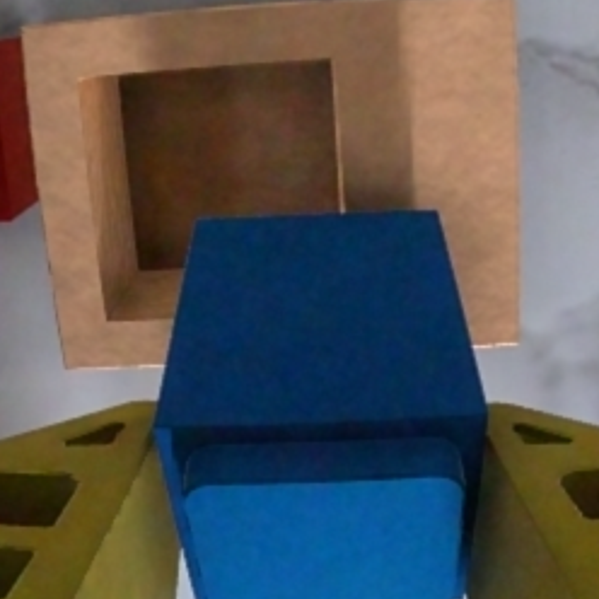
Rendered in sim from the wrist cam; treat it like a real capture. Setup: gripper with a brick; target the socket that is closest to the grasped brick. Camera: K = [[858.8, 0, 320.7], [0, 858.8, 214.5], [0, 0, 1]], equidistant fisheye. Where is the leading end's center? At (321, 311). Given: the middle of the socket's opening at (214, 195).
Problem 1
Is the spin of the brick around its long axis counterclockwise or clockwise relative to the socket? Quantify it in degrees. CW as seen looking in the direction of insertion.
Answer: 1.1° clockwise
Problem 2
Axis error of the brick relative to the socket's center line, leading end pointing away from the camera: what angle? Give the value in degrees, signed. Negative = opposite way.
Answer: -16.4
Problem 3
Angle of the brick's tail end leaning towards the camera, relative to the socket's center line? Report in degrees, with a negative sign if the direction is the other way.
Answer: -16.4
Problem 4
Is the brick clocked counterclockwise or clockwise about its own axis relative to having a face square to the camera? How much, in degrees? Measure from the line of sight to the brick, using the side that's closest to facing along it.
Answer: 1.1° counterclockwise
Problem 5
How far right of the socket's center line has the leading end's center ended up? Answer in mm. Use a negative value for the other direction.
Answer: 17
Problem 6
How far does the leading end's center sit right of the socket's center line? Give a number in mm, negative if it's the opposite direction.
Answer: 17
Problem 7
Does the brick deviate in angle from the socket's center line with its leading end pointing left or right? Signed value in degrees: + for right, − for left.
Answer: -3.0
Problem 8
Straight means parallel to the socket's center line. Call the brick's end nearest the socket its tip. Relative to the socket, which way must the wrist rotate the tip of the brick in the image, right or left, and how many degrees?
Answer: Right, 3.0 degrees
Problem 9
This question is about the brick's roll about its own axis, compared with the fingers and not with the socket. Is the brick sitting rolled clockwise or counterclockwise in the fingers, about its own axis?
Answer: counterclockwise
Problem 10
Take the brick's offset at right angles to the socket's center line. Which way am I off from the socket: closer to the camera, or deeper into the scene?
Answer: Deeper into the scene.
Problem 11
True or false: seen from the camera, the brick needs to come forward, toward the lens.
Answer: True
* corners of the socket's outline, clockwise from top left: (77, 78), (335, 58), (349, 309), (106, 322)
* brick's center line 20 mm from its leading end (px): (323, 410)
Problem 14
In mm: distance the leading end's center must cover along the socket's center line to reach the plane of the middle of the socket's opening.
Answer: Unclear from nearly end-on: roughly 1 to 14 mm. A side view would settle it.
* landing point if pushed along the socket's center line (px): (320, 295)
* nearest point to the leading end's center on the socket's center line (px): (208, 206)
